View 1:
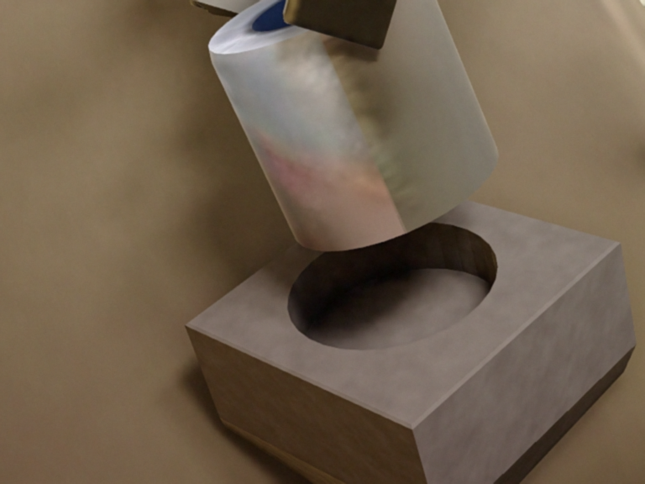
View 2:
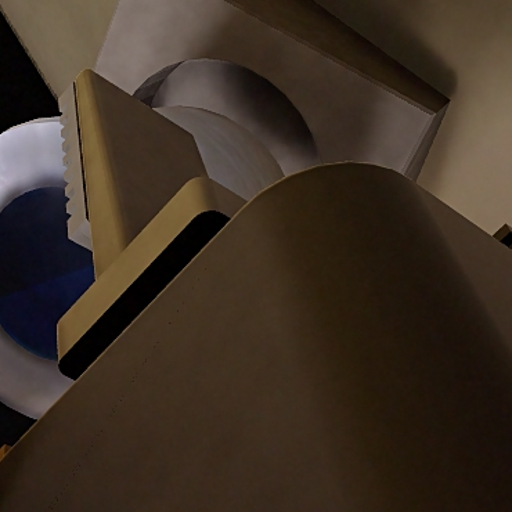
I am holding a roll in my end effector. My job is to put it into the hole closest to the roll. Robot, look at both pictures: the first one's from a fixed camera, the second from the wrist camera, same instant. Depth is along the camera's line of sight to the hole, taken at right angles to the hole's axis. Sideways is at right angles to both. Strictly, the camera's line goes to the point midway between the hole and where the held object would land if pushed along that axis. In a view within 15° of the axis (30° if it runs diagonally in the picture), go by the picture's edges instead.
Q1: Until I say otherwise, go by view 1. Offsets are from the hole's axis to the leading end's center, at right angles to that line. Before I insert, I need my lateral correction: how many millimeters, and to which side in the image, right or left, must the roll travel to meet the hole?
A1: 7 mm, left
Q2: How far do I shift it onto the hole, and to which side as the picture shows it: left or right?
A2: 7 mm to the left
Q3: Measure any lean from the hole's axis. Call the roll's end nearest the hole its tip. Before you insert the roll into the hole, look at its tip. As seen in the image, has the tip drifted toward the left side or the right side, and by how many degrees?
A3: The right side, 9 degrees
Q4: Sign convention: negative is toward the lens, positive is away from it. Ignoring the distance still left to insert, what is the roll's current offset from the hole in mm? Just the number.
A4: 1
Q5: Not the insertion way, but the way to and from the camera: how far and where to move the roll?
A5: 1 mm closer to the camera
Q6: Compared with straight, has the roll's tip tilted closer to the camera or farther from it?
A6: Closer to the camera.
